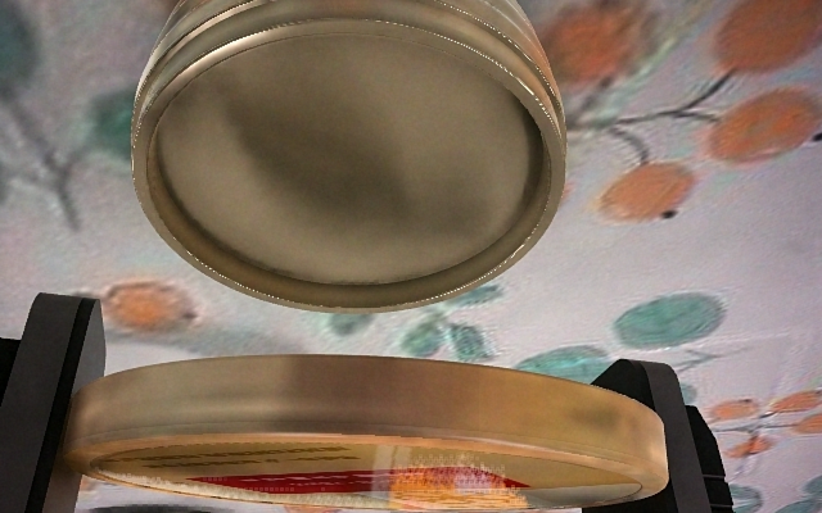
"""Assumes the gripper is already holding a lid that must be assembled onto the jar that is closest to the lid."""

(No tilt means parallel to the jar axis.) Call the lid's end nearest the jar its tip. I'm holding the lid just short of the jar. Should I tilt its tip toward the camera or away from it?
Away from the camera.
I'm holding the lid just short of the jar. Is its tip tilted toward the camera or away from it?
Toward the camera.
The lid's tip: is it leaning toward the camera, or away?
toward
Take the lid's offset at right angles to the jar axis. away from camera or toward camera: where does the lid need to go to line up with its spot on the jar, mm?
away from camera, 0.7 mm
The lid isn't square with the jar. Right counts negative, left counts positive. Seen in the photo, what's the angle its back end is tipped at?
3°
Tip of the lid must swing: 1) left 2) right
1
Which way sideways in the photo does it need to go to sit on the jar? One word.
left
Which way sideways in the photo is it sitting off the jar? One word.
right
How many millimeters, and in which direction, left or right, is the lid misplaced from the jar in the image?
3.1 mm, right
